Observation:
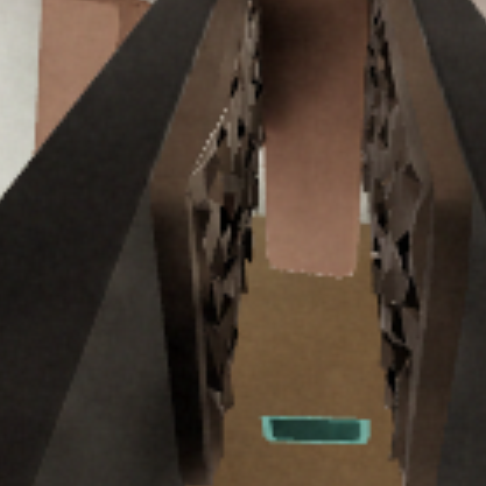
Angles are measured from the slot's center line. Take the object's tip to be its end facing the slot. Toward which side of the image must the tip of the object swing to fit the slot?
Left
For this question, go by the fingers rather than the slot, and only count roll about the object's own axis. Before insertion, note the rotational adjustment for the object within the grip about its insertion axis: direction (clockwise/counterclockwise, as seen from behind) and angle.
Counterclockwise, 8°
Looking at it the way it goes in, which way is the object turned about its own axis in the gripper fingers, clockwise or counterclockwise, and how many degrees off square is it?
8° clockwise
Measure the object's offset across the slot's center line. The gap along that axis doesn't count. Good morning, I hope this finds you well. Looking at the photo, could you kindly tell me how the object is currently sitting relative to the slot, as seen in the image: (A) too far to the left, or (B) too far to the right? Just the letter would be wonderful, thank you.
A
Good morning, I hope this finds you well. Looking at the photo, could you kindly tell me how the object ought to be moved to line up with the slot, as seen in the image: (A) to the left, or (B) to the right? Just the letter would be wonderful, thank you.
B
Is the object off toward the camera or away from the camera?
away from the camera
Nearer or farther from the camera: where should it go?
nearer
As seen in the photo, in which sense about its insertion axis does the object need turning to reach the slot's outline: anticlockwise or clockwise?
anticlockwise
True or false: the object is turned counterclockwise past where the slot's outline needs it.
False
